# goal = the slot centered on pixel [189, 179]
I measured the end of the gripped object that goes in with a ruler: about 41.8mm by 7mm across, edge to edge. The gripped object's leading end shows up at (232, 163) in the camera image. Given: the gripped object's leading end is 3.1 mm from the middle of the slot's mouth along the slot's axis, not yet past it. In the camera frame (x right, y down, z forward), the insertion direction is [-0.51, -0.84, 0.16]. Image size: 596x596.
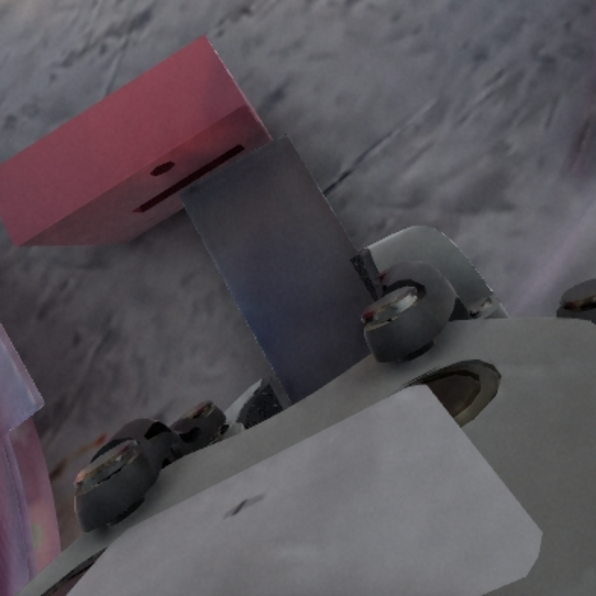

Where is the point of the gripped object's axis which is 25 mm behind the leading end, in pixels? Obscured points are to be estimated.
(268, 227)
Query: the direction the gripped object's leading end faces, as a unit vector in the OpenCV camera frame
[-0.50, -0.85, 0.14]
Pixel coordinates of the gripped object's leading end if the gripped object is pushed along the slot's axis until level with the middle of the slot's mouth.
(227, 155)
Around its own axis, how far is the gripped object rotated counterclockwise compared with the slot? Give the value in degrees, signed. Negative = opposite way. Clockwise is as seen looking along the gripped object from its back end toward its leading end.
-2
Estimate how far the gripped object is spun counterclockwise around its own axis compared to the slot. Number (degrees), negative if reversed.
-2
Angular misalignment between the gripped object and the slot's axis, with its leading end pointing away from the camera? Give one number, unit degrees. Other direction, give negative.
-1
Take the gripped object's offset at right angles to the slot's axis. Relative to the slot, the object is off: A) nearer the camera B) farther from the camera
A
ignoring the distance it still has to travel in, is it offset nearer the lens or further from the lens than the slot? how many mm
nearer the lens, 3.1 mm
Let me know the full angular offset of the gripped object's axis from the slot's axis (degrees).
1
